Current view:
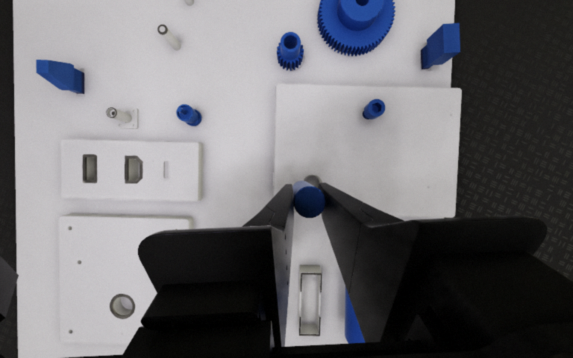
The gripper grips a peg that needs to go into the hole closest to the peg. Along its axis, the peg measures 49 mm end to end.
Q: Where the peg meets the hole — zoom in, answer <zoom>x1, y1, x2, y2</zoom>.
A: <zoom>260, 150, 360, 250</zoom>
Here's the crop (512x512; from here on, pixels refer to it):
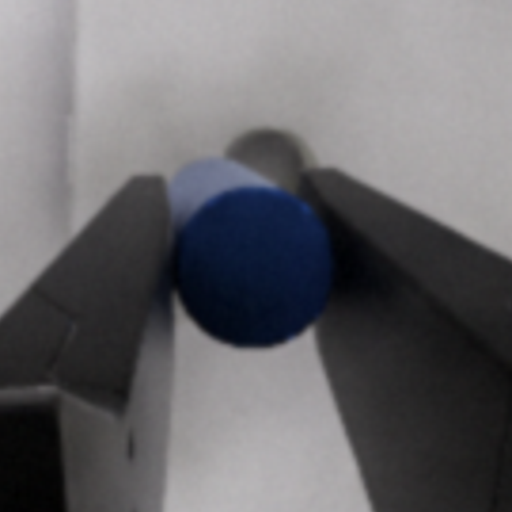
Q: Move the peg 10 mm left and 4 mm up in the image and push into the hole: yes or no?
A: No. That move goes the wrong way. Move the peg 10 mm right and 4 mm up in the image. Then slide it straight in.
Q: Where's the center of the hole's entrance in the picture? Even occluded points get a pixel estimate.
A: (268, 179)
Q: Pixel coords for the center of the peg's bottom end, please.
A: (214, 211)
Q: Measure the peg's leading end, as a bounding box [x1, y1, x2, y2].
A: [160, 157, 267, 264]
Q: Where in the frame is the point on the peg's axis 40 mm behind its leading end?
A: (244, 254)
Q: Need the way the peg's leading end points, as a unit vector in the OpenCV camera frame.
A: [0.00, -0.05, 1.00]
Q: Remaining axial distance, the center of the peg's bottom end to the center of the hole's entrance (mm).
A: Hard to tell from nearly end-on: roughly 2 to 18 mm. A side view would help.
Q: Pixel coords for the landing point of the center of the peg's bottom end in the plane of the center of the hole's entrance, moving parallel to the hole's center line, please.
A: (208, 204)
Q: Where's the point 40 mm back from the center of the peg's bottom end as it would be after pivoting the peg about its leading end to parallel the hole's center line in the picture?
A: (244, 246)
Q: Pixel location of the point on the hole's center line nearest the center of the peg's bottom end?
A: (279, 184)
